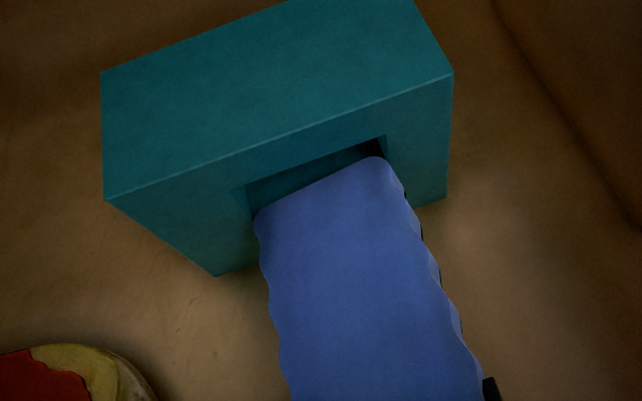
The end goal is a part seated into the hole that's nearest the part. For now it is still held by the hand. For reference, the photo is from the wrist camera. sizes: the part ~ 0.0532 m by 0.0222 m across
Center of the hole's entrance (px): [313, 180]
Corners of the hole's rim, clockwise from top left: [226, 190], [385, 133], [391, 171], [252, 220]
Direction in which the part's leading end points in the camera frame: [-0.25, -0.82, 0.51]
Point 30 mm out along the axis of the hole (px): [337, 257]
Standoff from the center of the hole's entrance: 1.8 mm
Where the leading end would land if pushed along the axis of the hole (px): [323, 190]
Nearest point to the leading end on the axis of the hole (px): [315, 185]
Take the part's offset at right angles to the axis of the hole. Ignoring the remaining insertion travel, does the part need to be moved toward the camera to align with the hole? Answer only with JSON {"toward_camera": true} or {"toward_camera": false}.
{"toward_camera": true}
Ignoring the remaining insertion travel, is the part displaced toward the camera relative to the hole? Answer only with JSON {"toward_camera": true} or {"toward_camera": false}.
{"toward_camera": false}
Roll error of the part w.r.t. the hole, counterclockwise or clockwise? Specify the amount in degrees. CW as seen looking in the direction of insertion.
Counterclockwise, 11°
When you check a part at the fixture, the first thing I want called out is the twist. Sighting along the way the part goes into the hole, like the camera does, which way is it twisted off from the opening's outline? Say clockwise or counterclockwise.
counterclockwise
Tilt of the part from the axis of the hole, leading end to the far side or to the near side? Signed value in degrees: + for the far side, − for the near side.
1
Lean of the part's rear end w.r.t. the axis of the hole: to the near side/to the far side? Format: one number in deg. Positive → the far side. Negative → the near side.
-1
